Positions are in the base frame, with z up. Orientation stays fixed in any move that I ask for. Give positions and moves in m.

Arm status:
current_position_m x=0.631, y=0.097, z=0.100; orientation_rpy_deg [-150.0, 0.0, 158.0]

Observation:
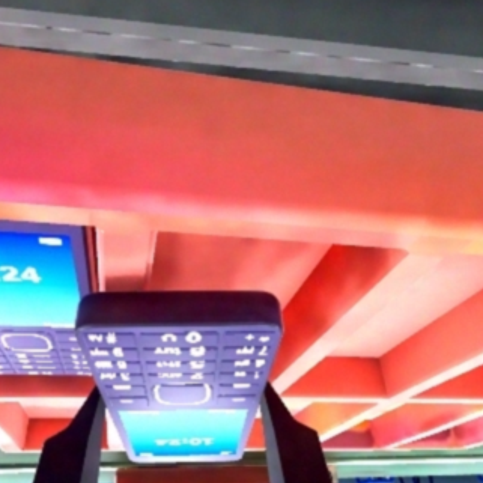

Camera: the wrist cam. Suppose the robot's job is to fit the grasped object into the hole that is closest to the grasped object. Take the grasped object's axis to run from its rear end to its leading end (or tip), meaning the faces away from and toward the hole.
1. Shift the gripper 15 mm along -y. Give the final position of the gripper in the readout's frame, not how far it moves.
x=0.631, y=0.082, z=0.100

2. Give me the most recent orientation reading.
[-150.0, 0.0, 158.0]
